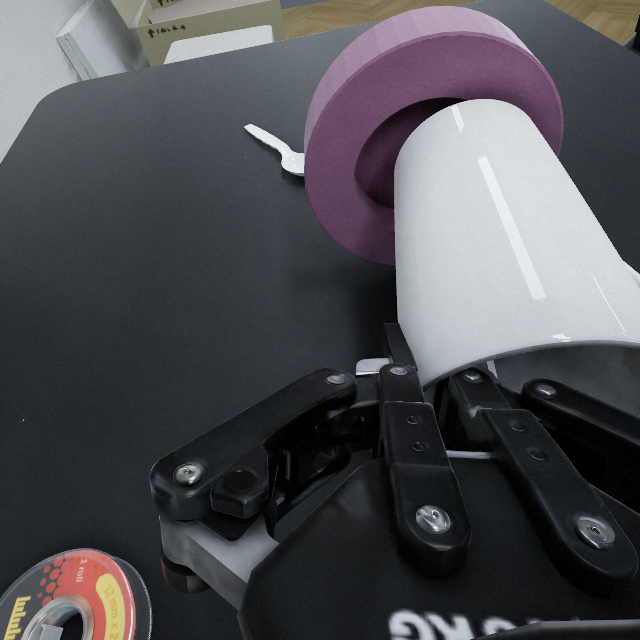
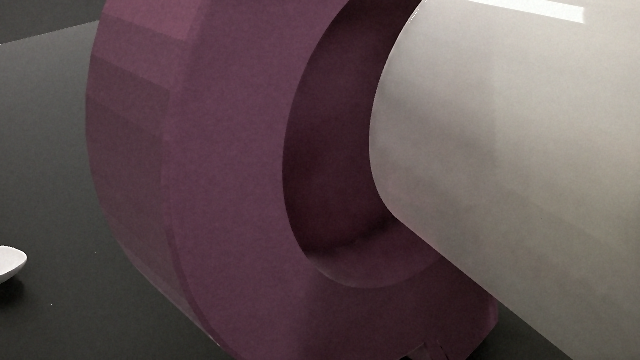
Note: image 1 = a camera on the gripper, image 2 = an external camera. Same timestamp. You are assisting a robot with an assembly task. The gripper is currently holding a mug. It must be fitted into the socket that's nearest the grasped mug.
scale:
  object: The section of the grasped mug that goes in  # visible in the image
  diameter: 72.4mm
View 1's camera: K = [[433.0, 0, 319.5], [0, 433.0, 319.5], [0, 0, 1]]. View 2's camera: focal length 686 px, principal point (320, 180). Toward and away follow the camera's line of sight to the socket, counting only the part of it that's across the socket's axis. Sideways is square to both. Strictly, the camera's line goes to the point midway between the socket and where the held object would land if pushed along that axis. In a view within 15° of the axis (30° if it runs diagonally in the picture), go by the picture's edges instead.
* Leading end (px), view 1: (463, 165)
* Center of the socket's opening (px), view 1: (429, 175)
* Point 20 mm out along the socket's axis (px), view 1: (436, 198)
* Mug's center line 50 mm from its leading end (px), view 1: (484, 237)
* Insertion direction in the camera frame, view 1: [-0.02, -0.77, 0.64]
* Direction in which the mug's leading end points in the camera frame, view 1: [0.00, -0.83, 0.56]
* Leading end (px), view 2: (475, 95)
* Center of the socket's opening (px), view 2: (418, 132)
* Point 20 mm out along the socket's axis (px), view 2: (489, 158)
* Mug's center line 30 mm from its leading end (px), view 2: (587, 143)
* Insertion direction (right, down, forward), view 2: [-0.63, -0.32, 0.70]
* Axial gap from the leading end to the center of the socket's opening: 3.2 mm
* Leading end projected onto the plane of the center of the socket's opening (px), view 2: (465, 92)
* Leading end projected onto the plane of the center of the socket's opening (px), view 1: (461, 161)
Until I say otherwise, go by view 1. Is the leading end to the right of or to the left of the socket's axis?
Right
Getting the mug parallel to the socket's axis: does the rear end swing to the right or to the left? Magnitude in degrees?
Right, 4 deg
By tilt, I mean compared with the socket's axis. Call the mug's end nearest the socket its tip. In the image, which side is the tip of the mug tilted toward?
Right
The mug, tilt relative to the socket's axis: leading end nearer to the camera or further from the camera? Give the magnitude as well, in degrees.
Nearer, 4 deg
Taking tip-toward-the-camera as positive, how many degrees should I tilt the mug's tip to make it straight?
-4 degrees
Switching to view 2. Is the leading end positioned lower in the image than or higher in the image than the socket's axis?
Higher
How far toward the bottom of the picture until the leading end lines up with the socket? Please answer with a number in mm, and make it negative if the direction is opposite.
12.2
